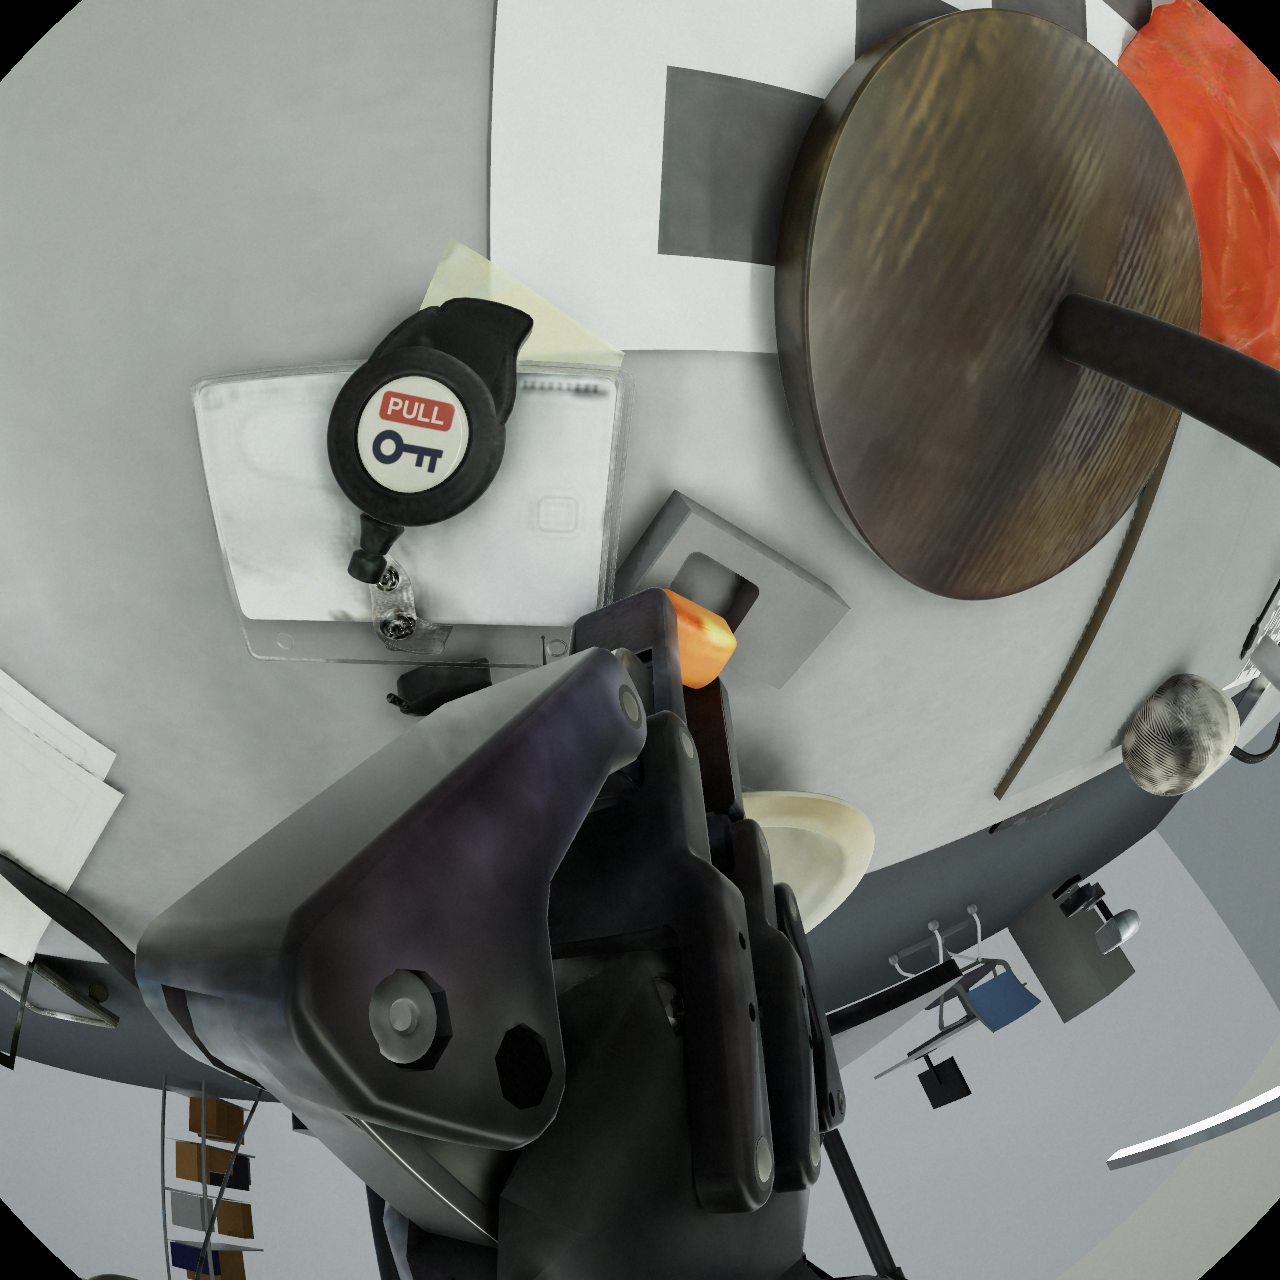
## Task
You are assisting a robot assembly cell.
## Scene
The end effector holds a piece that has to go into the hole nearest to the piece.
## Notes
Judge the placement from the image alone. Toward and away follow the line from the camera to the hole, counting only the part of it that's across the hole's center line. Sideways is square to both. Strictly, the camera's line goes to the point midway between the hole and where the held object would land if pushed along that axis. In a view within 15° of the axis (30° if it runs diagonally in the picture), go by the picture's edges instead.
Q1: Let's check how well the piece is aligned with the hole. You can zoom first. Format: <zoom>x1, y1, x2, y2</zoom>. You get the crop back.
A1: <zoom>500, 500, 820, 820</zoom>
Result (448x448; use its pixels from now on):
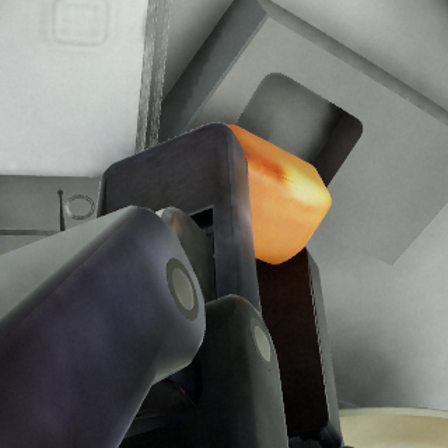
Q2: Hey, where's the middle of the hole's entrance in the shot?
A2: [294, 139]
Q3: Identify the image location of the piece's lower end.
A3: [247, 176]
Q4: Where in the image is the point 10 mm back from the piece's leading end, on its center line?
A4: [266, 211]
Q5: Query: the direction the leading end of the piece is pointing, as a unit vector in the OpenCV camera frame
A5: [-0.25, -0.59, 0.77]
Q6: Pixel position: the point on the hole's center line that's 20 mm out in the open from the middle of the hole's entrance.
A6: [340, 212]
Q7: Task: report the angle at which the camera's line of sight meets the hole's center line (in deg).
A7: 40°
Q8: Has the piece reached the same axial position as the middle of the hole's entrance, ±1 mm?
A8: yes
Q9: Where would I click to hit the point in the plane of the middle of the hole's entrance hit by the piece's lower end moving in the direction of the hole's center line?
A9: [246, 173]
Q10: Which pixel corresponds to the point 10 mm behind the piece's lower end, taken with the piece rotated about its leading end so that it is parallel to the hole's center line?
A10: [266, 212]
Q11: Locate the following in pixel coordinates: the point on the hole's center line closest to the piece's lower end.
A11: [295, 141]
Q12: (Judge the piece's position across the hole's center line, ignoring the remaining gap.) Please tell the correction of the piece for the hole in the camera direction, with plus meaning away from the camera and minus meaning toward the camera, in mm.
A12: -1.1 mm
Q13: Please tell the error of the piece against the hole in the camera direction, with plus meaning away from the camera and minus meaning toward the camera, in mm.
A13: +1.1 mm
